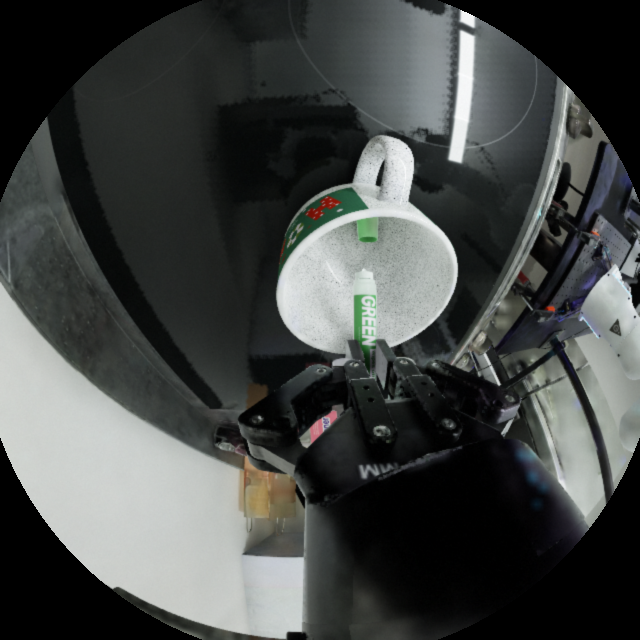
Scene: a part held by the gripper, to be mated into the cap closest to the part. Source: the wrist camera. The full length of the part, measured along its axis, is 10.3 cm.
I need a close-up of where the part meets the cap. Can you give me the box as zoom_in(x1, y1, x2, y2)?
zoom_in(290, 210, 420, 340)
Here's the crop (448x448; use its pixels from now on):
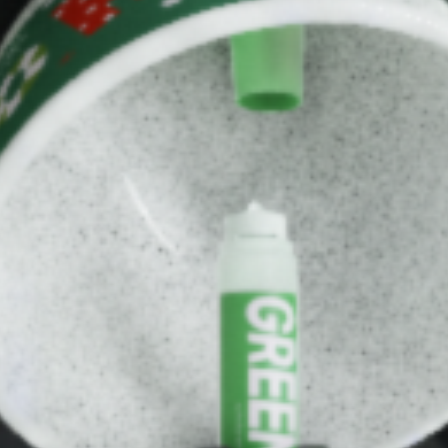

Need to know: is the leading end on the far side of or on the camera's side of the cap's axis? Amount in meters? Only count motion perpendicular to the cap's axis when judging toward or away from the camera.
Unclear from this view: probably between 0.0080 m to the camera's side and 0.0030 m to the far side. I'd look again from closer, or from another side.

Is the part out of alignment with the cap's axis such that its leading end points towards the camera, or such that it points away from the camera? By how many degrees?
1° away

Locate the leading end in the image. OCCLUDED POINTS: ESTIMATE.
[254, 201]

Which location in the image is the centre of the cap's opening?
[269, 101]

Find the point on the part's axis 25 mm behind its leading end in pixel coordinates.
[257, 314]

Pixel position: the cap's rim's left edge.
[237, 101]

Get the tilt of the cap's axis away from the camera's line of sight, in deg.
71

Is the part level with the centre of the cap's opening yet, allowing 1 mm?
no

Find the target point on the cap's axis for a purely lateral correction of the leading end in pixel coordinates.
[271, 205]

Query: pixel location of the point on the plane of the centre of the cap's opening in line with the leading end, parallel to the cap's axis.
[252, 96]

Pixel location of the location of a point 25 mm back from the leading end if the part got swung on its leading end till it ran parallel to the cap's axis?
[254, 314]
